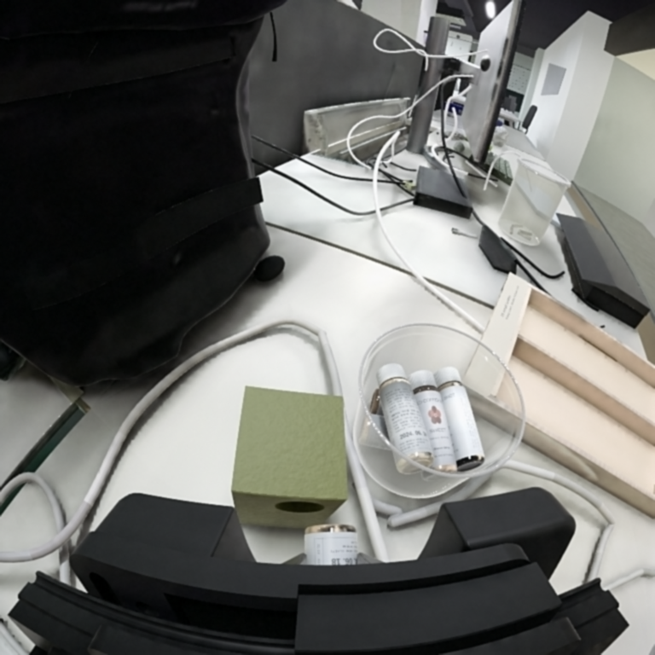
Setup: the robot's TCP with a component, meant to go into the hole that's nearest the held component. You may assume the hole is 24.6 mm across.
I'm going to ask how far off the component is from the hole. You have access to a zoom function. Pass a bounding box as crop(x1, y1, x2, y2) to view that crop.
crop(220, 440, 430, 650)
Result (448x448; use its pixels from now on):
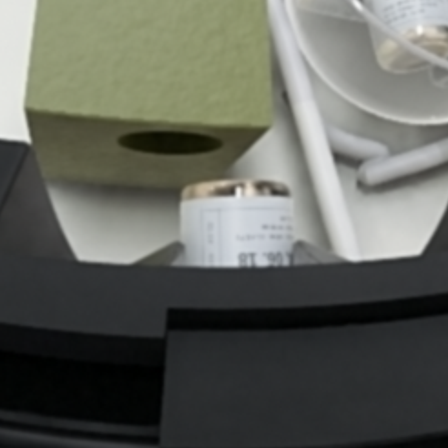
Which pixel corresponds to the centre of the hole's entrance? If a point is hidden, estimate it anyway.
(169, 143)
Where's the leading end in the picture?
(236, 186)
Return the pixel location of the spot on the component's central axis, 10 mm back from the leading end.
(237, 229)
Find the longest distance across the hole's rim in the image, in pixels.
107
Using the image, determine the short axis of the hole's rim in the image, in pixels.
24
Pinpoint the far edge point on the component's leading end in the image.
(233, 192)
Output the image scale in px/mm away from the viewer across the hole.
1.0
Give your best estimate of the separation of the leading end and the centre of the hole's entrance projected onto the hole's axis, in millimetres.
11
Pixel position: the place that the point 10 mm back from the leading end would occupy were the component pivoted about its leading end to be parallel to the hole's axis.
(236, 229)
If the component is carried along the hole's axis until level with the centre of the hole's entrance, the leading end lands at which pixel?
(235, 138)
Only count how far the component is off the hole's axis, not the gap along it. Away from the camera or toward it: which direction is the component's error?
Toward the camera.
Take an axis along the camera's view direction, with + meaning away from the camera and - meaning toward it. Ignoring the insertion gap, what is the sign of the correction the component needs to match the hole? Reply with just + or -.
+
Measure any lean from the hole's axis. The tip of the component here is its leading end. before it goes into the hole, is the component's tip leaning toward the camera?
yes
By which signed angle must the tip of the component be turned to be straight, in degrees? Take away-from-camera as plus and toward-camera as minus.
+2°
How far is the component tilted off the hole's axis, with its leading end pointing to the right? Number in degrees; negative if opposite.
-1
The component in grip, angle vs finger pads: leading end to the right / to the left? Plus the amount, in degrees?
1° left
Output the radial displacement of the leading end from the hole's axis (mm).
16
